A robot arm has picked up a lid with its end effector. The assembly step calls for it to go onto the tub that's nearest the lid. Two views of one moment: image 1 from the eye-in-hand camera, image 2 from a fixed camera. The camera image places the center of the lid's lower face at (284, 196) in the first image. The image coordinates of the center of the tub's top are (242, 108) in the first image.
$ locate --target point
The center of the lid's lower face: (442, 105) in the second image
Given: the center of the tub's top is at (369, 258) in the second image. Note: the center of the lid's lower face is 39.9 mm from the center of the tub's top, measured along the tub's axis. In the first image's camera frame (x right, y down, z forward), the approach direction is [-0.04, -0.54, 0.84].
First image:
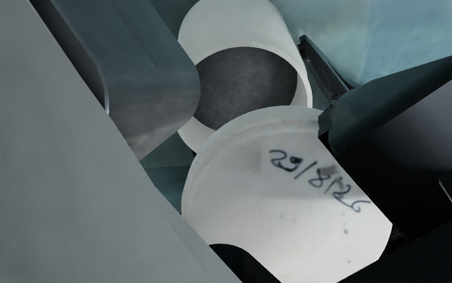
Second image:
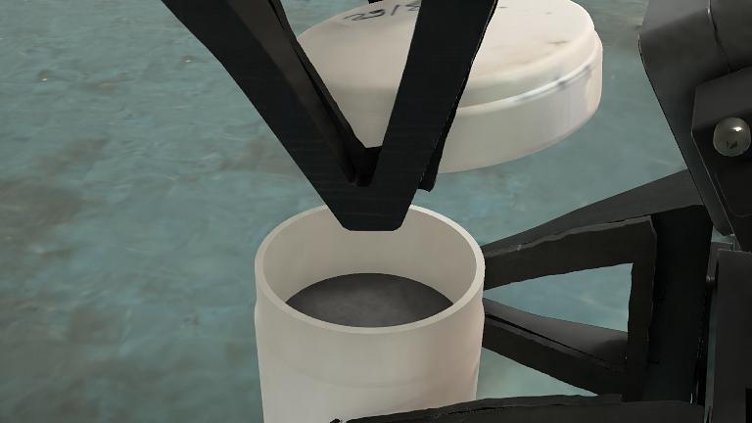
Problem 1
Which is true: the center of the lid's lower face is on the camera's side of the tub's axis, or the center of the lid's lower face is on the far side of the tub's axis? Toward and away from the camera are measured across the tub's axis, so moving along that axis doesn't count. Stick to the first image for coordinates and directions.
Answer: Far side
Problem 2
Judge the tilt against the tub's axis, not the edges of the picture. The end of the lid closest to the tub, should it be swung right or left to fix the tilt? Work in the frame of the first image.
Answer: It should be swung left.
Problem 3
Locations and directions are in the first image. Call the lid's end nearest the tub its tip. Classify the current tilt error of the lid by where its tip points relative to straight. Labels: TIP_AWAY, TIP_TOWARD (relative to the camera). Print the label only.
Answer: TIP_AWAY
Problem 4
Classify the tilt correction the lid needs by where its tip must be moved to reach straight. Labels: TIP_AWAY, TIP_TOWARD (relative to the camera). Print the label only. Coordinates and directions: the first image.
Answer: TIP_TOWARD
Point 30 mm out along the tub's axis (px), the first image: (248, 153)
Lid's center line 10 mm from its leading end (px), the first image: (286, 214)
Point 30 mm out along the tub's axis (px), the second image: (370, 142)
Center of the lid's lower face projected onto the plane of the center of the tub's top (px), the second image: (433, 264)
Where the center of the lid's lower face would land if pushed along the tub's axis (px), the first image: (269, 131)
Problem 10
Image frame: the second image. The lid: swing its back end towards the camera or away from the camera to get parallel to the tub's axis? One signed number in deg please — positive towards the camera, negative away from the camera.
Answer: 1.9
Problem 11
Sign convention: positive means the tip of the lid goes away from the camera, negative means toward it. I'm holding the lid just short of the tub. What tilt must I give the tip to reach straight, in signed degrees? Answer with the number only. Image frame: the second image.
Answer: 1.9
